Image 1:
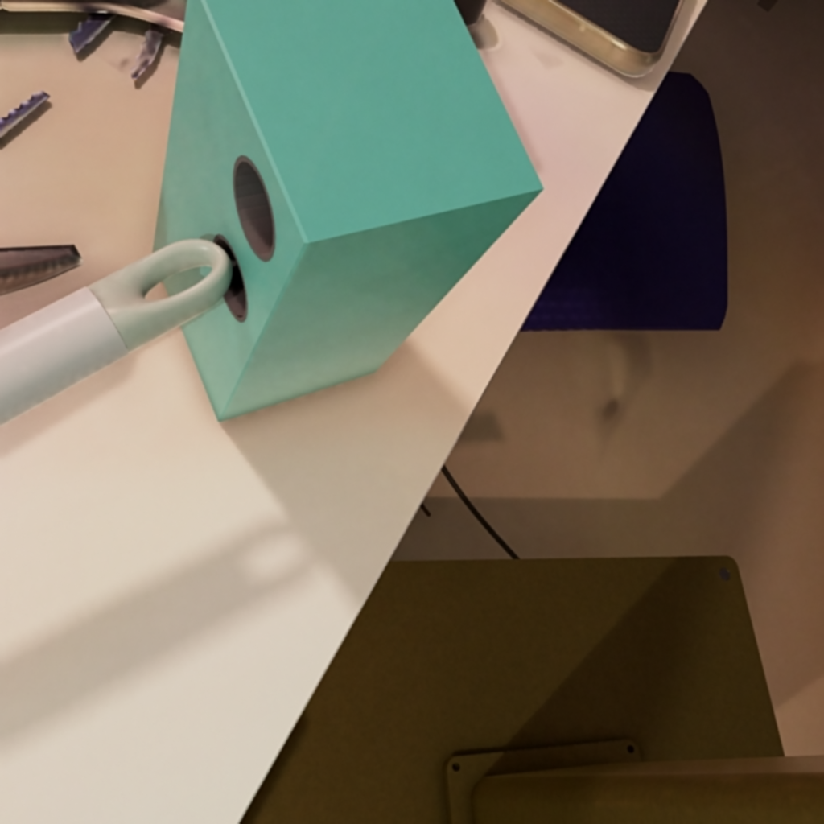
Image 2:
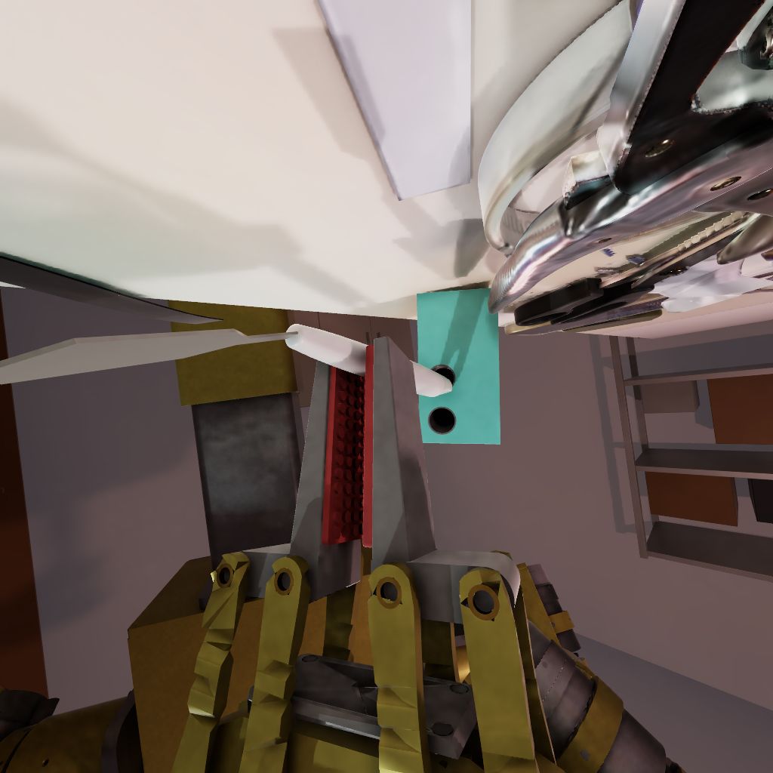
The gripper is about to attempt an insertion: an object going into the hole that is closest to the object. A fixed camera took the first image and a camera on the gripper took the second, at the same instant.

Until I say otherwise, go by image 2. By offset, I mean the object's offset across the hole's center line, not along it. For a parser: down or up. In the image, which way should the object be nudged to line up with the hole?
up

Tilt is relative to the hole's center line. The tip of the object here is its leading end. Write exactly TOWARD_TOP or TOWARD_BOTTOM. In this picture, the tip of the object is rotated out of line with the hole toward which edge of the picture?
TOWARD_BOTTOM

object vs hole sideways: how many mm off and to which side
1.9 mm, right

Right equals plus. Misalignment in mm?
1.9 mm

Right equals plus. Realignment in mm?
-1.9 mm

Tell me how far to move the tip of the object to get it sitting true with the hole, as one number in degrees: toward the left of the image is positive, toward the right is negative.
13°

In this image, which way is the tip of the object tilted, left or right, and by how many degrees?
Right, 13 degrees

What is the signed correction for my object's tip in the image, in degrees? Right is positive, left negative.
-13°
